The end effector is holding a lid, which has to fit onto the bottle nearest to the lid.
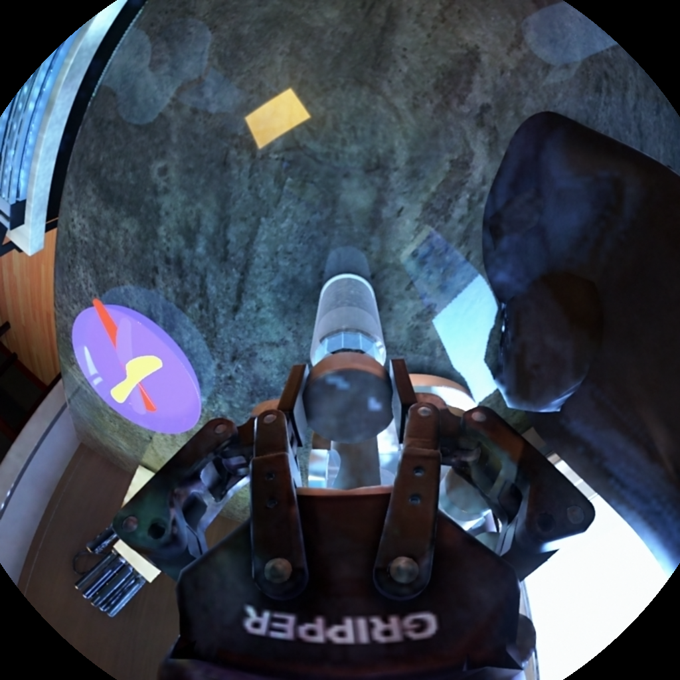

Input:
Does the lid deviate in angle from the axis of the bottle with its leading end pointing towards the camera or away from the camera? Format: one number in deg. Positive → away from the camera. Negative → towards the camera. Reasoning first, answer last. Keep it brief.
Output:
Leading end at (348, 390)
10 mm back along its center line: (348, 402)
If it were straight, that would be at (348, 405)
The difference has a component of 2.6 px towards the camera
At about 1.45 px/mm, that's 2.6 / 1.45 = 1.8 mm
Its rear end leans asin(1.8 / 10) = 10° that way, so its leading end points away from the camera
Answer: 10
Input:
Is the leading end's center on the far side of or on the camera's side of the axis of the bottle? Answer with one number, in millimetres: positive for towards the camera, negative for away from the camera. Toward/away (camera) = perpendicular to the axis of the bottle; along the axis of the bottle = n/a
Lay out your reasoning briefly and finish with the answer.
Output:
Leading end at (348, 390), bottle at (348, 374)
Gap along the axis ≈ 11.9 mm
Pushed straight on, it lands at (348, 374)
Its miss has a component of 0.1 px away from the camera
Scale that way ≈ 1.44 px/mm
Offset = 0.1 / 1.44 = 0.1 mm
Answer: -0.1
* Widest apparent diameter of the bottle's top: 70 px
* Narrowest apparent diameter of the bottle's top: 53 px
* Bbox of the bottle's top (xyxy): [313, 345, 383, 398]
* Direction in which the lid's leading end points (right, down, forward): [0.04, -0.41, 0.91]
